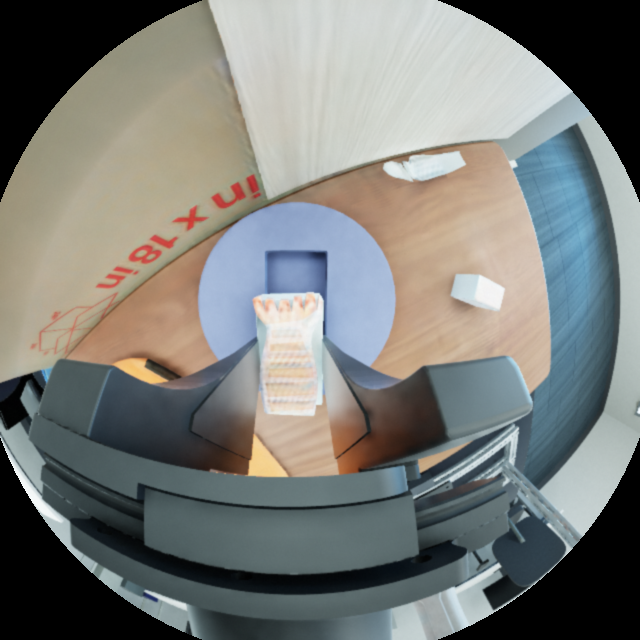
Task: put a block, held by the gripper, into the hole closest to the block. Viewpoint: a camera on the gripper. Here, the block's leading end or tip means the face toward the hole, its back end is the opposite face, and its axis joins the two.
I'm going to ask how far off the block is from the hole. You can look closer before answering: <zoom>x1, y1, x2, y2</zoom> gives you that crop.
<zoom>150, 200, 420, 470</zoom>
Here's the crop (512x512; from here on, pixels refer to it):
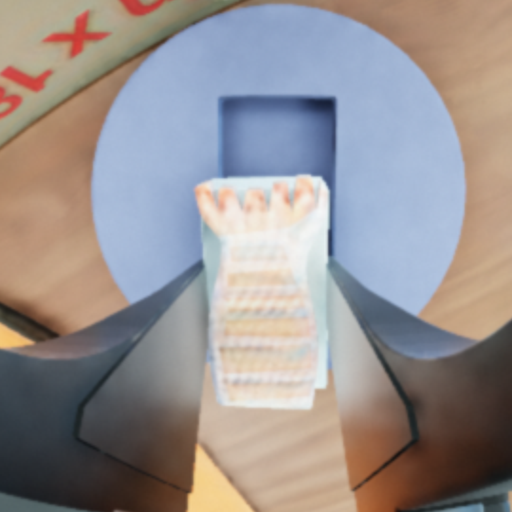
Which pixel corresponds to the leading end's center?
(269, 273)
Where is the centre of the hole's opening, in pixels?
(276, 199)
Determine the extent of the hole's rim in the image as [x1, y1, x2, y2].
[218, 96, 336, 298]
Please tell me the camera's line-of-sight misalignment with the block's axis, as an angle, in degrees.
21°
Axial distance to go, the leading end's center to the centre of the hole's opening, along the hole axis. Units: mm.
Unclear from nearly end-on: about 0 to 10 mm. A side view would settle it.
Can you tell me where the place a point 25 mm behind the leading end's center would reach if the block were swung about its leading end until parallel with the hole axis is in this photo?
(265, 298)
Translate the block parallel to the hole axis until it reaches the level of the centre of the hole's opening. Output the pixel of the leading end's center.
(269, 271)
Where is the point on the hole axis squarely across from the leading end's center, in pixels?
(276, 200)
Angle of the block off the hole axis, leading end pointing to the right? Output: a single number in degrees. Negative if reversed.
0
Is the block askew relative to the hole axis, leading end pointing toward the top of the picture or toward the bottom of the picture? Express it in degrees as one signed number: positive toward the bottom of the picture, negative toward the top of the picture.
-4
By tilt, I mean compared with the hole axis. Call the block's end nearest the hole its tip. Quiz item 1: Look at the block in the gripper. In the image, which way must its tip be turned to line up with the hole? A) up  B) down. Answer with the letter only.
B
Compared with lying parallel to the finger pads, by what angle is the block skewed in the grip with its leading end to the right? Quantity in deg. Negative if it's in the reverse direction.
0
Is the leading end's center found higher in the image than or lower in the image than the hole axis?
lower
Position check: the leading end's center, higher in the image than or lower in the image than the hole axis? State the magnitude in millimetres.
lower, 25.3 mm
